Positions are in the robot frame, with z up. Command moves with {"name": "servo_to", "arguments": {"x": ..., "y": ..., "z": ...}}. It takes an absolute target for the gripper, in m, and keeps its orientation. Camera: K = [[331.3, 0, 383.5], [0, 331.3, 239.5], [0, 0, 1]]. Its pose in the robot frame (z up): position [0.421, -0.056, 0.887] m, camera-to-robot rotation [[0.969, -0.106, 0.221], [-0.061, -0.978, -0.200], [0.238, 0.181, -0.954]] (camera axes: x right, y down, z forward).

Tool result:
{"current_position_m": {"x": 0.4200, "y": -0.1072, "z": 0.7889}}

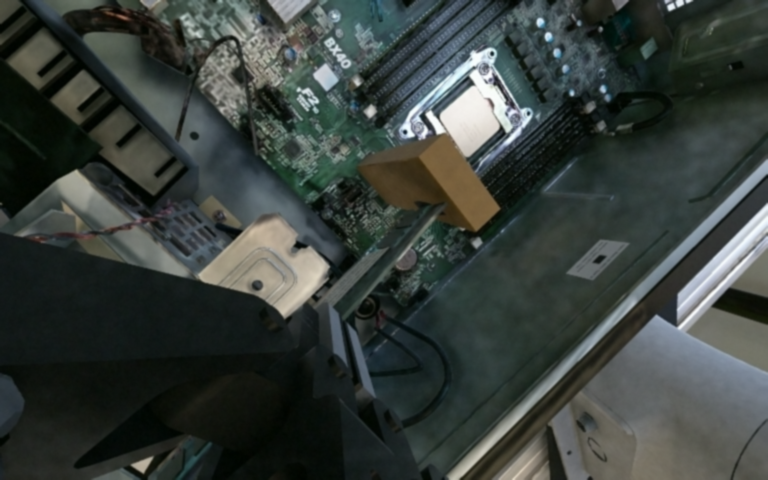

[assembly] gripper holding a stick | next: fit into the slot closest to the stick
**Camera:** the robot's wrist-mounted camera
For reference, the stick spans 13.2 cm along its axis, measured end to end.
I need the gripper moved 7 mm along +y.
{"name": "servo_to", "arguments": {"x": 0.4200, "y": -0.1002, "z": 0.7889}}
